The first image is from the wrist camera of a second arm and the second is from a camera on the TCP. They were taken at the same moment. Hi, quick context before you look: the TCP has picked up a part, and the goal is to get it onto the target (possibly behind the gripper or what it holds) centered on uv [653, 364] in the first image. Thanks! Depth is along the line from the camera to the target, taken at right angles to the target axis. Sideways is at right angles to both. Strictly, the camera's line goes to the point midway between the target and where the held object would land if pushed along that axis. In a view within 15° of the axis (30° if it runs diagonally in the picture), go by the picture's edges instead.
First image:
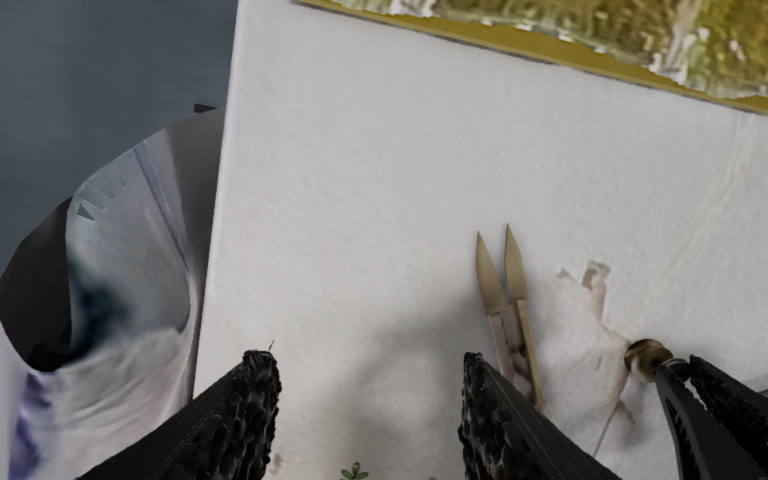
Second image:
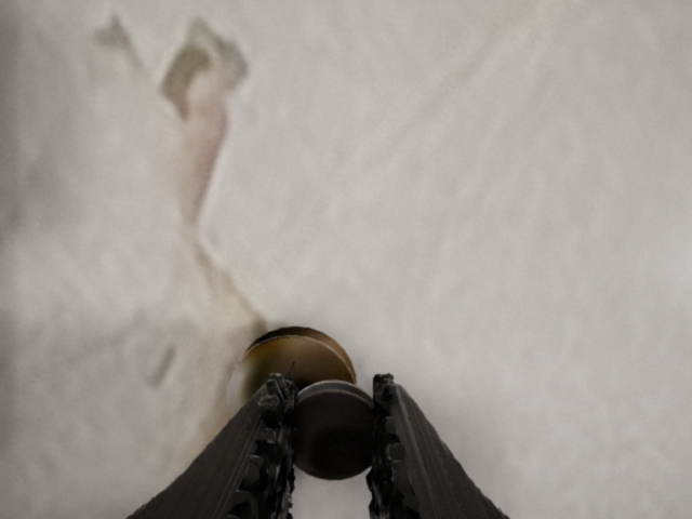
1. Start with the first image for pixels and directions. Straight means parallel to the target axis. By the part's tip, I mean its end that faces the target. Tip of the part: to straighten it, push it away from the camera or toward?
Away
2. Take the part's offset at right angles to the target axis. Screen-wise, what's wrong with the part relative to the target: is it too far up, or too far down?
It's too far up on the screen.
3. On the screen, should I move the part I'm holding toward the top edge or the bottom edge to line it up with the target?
bottom
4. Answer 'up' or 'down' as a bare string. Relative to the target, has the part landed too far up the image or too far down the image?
up
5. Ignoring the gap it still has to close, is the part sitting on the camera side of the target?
No
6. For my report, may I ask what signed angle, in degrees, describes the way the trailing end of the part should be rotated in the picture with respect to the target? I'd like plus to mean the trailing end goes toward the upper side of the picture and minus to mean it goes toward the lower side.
+5°
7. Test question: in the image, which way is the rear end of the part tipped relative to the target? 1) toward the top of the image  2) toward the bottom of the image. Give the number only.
2
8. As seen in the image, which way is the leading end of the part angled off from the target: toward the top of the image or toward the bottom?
top
